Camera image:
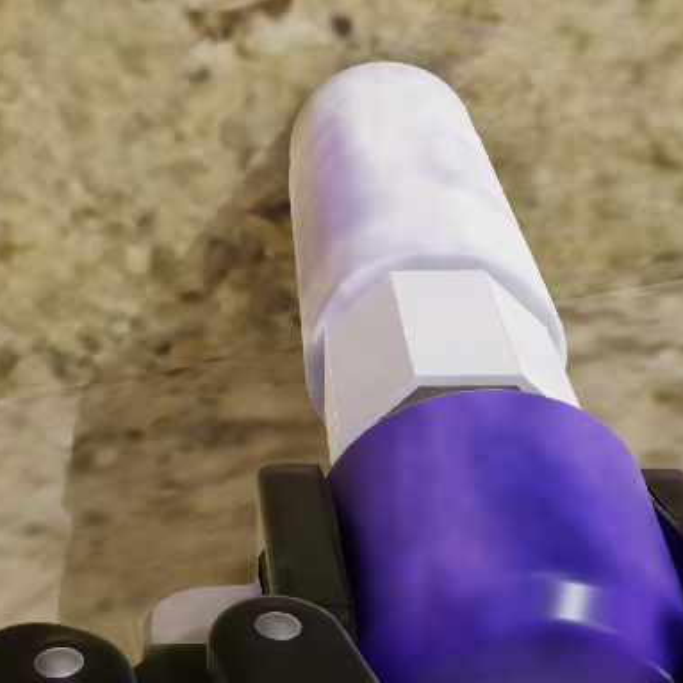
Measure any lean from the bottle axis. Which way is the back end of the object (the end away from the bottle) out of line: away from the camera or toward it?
Away from the camera
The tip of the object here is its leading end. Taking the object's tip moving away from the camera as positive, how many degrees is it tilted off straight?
-10°
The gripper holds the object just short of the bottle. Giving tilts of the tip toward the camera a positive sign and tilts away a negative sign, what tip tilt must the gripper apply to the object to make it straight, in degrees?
-10°
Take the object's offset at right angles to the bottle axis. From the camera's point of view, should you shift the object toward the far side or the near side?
The far side
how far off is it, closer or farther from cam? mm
closer, 1.8 mm
